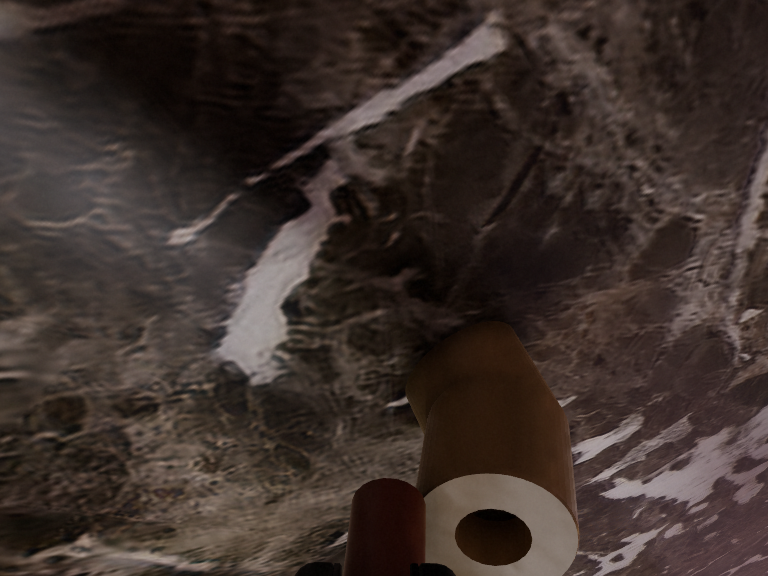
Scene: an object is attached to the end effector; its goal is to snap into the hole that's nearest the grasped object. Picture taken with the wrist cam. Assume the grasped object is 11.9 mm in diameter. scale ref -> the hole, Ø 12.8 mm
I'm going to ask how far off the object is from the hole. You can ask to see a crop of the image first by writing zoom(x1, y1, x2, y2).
zoom(160, 126, 610, 576)
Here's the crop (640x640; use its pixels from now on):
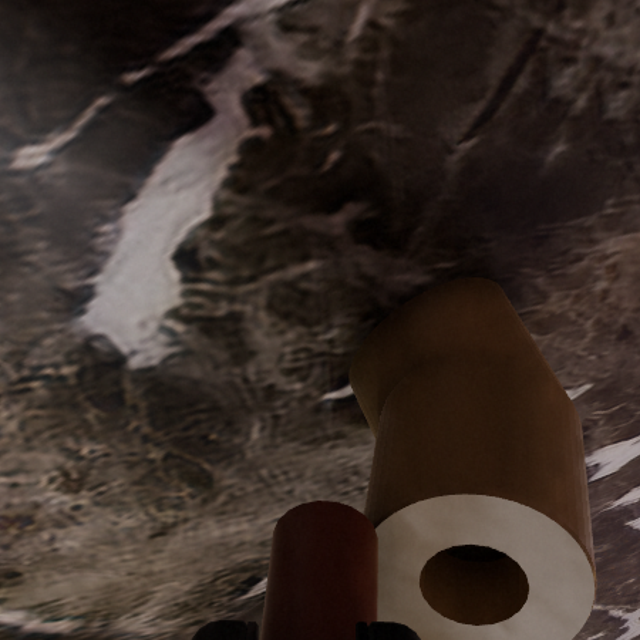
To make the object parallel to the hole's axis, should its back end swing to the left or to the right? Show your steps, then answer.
Leading end at (325, 533)
10 mm back along its center line: (321, 600)
If it were straight, that would be at (312, 599)
The difference has a component of 9.1 px to the right
At about 9.39 px/mm, that's 9.1 / 9.39 = 1.0 mm
Its back end leans asin(1.0 / 10) = 6° that way, so its leading end points to the left
Answer: left
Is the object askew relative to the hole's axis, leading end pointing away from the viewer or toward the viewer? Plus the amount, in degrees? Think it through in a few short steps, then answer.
If it were straight, the object would be seen about 44° from end-on
It's seen about 44° from end-on
Its back end leans 44 - 44 = 0°
Answer: 0°
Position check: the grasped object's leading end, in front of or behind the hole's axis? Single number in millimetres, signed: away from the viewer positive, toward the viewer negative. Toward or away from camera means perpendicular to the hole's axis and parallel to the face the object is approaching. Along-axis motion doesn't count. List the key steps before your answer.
Leading end at (325, 533), hole at (473, 585)
Gap along the axis ≈ 2.7 mm
Pushed straight in, it lands at (328, 517)
Its miss has a component of 47.0 px toward the viewer
Scale that way ≈ 6.39 px/mm
Offset = 47.0 / 6.39 = 7.4 mm
Answer: -7.4
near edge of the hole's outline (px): (480, 545)
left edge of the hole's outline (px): (419, 577)
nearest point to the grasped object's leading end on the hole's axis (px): (473, 603)
